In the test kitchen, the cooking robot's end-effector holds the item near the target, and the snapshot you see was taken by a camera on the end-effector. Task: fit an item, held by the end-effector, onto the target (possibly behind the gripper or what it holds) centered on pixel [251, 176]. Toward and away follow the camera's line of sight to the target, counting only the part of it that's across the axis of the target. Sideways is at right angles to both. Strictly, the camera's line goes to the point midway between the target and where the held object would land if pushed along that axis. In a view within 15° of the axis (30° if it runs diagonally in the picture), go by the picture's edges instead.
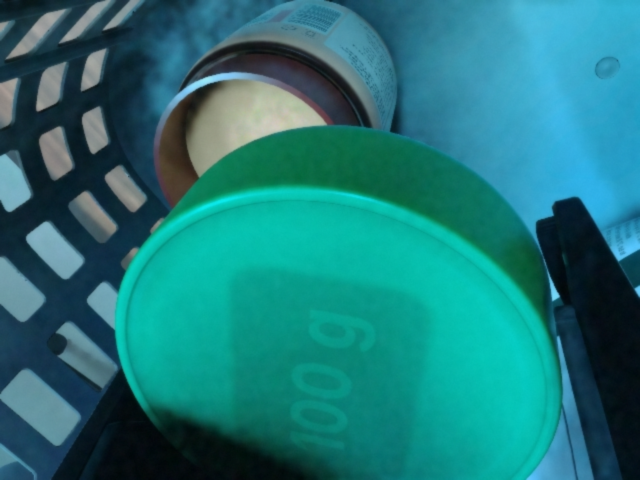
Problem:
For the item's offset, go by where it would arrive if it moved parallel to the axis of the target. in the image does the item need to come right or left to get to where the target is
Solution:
left

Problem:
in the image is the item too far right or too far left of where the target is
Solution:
too far right

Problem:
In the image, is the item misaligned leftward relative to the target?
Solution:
No

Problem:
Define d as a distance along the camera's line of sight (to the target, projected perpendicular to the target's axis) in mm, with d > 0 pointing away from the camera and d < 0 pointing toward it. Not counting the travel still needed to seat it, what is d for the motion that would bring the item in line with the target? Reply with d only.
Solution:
23.0

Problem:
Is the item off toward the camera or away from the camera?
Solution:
toward the camera
